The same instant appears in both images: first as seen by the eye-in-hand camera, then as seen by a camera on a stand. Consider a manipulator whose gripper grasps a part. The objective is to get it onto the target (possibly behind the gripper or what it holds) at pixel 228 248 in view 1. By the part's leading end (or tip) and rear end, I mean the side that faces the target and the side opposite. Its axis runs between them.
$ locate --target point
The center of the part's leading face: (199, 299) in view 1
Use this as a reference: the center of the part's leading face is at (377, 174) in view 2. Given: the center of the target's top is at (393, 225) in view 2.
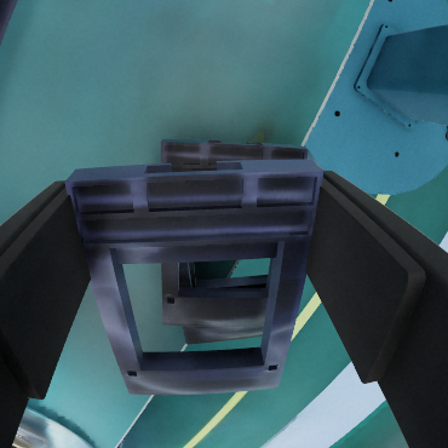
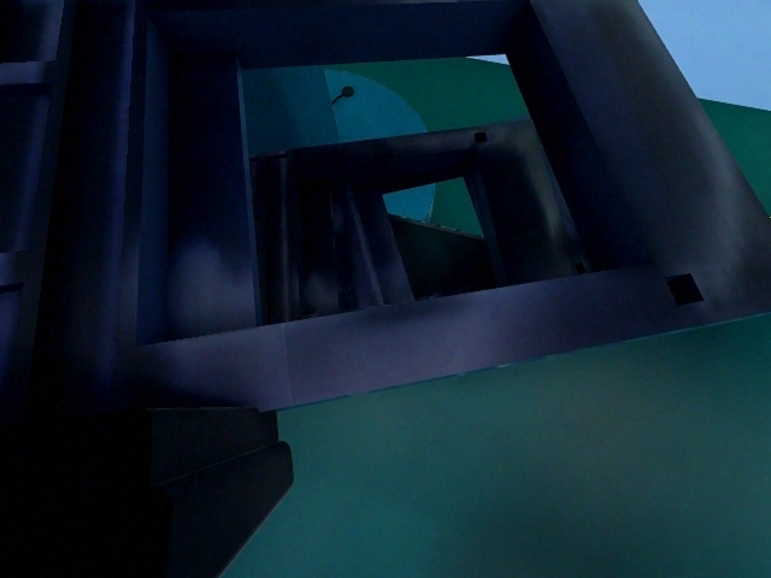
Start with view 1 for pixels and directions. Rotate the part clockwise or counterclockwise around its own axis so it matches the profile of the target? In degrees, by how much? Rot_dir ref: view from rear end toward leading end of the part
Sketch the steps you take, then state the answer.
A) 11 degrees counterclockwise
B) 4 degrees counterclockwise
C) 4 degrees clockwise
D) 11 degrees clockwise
Across its leading end, its midline runs from (107, 301) to (291, 293)
Matched to the target, that would run from (106, 296) to (290, 298)
So it's rolled about 4° counterclockwise
=> C
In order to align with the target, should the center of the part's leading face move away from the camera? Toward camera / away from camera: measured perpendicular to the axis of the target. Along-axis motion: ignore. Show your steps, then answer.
View 1: leading end at (199, 299), target at (228, 248)
View 2: leading end at (377, 174), target at (393, 225)
Let g be the gap along the axis, d the offset away from view 1's camera, and s the offset to the right in view 1
s ≈ -11.4 mm
In view 1 it looks 12.4 mm out along the axis: 0.47 g + 0.88 d + 0.09 s = 12.4
In view 2 it looks -1.9 mm across the axis (right is positive): 0.97 d - 0.26 s = -1.9
Solving: g = 38.0 mm, d = -5.0 mm
=> Yes
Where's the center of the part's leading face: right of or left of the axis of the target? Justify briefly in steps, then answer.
Leading end at (199, 299), target at (228, 248)
Gap along the axis ≈ 37.5 mm
Pushed straight on, it lands at (197, 240)
Its miss has a component of 29.8 px left
Scale that way ≈ 2.62 px/mm
Offset = 29.8 / 2.62 = 11.4 mm
=> Left
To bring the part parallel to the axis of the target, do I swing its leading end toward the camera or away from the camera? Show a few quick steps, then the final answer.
If it were straight, the part would be seen about 37° from end-on
It's seen about 44° from end-on
Its rear end leans 44 - 37 = 7° away from the camera, so its leading end points toward the camera
=> Away
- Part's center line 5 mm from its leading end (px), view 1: (200, 312)
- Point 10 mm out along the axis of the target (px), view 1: (231, 261)
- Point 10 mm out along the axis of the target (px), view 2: (392, 203)
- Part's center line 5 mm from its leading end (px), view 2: (379, 146)
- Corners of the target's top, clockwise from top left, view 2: (230, 155), (532, 118), (591, 311), (226, 356)
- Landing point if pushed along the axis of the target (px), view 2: (386, 274)
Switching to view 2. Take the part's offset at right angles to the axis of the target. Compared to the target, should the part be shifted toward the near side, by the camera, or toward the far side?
Toward the far side, 12.2 mm.
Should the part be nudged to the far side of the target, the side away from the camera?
Yes
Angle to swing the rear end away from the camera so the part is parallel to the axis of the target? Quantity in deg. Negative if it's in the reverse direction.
-1
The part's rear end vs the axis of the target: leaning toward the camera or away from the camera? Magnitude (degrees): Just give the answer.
1 degree away
